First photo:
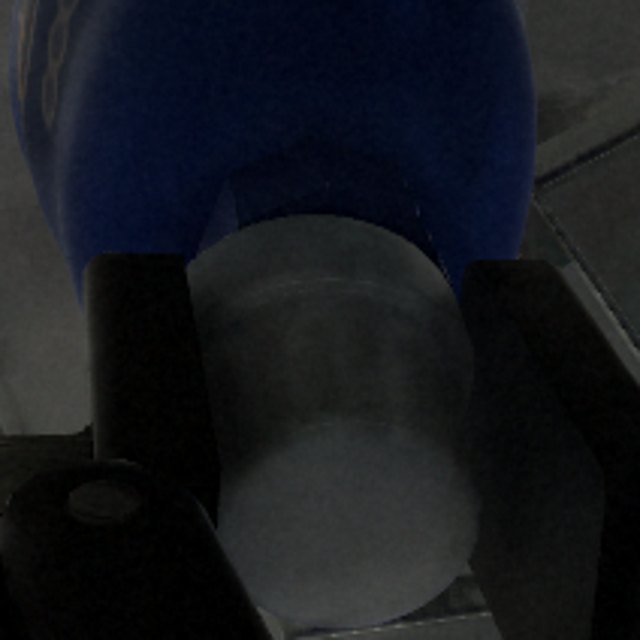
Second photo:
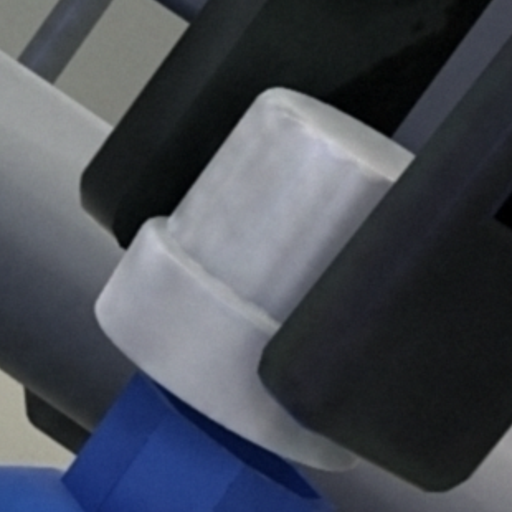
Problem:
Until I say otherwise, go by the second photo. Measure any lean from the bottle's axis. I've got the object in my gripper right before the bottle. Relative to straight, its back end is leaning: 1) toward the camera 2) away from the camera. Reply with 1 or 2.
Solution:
1
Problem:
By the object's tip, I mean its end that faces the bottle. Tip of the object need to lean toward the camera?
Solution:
Yes
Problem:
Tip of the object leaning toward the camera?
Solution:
No
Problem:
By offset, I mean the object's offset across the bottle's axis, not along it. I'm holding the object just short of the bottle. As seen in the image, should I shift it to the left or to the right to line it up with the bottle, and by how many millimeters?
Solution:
To the right, 3 mm
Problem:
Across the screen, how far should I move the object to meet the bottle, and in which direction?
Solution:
3 mm to the right
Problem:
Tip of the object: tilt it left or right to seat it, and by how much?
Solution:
Left by 3°
